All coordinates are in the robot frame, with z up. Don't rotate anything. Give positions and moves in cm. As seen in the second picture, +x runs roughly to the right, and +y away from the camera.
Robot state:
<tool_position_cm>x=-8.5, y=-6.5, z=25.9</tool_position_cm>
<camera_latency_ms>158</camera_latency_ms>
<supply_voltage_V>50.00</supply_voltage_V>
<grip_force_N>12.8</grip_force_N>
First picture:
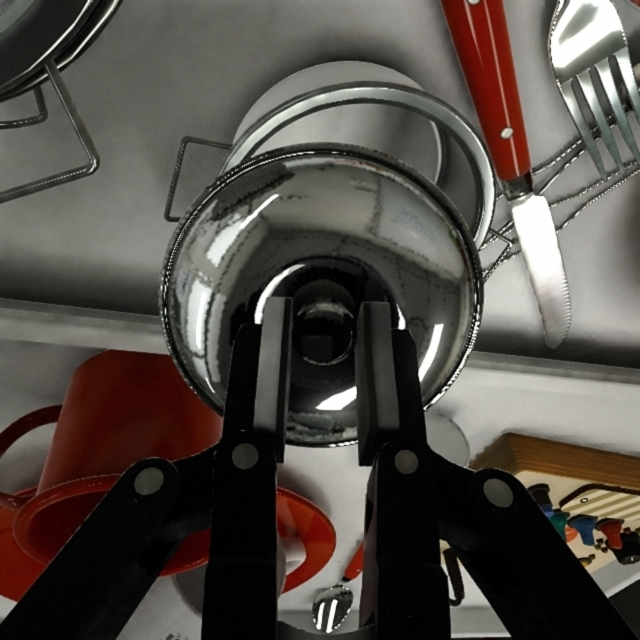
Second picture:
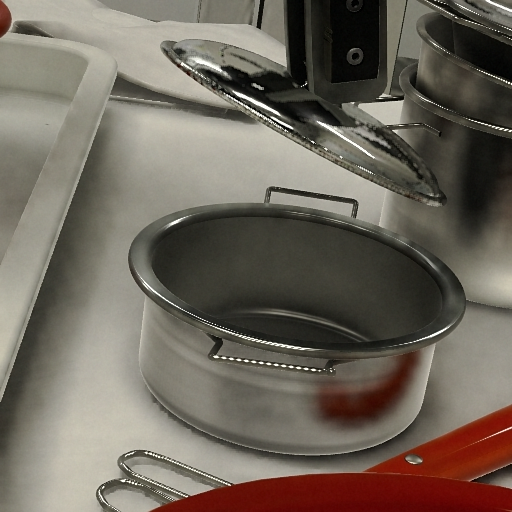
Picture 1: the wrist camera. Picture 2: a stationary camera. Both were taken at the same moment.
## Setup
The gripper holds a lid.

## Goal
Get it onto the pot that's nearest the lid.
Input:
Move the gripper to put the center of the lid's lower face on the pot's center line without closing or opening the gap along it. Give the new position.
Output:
x=-7.9, y=-7.9, z=25.9
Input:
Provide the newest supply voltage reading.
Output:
50.00 V
